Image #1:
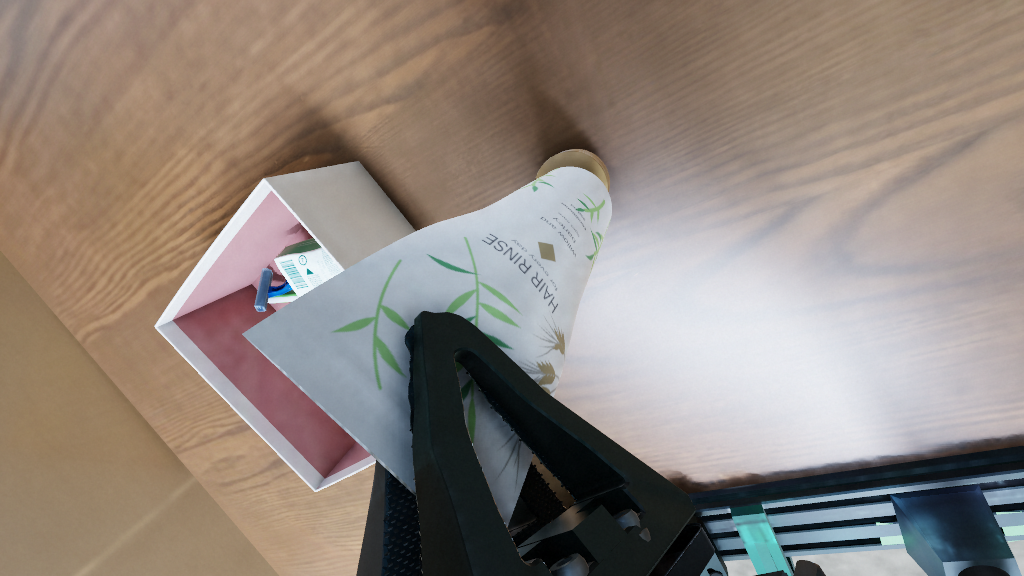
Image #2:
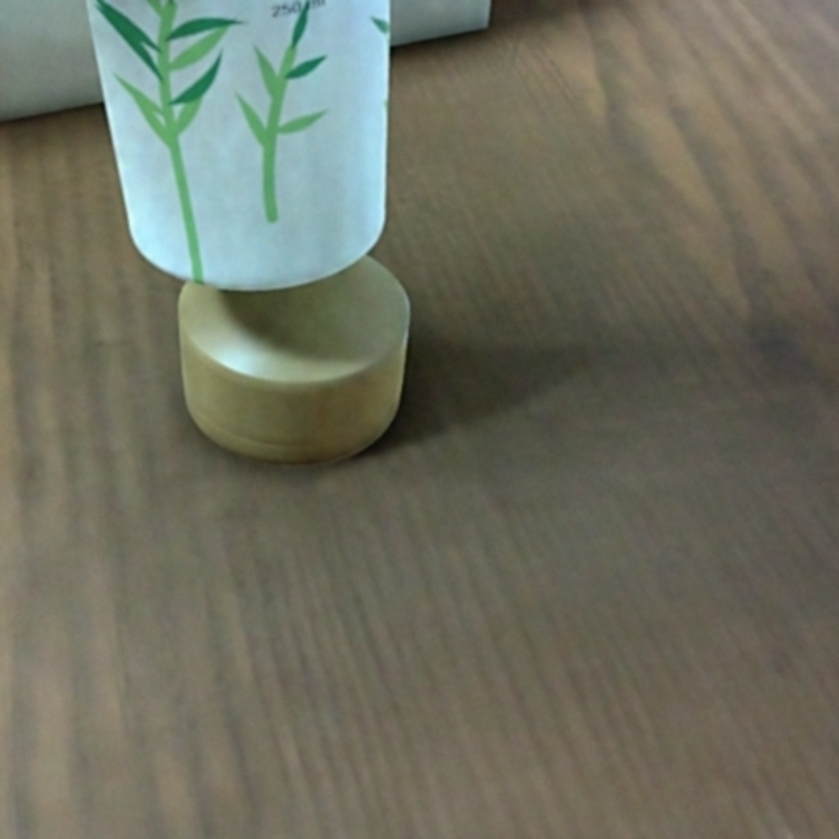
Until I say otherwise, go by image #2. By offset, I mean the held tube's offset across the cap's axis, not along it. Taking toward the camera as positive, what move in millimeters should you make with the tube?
-2.2 mm
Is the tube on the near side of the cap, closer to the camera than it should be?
Yes
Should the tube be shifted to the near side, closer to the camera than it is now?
No
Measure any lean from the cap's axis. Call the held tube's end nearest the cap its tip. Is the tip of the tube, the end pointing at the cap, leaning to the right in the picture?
Yes
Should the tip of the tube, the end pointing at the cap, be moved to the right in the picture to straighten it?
No
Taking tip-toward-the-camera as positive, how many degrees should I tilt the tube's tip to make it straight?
-5 degrees
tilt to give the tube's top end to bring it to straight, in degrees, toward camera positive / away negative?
+5°
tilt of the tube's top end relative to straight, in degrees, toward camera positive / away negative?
-5°
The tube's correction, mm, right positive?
7.3 mm
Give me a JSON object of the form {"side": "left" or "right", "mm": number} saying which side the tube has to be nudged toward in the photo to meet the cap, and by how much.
{"side": "right", "mm": 7.3}
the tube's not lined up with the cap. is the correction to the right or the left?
to the right
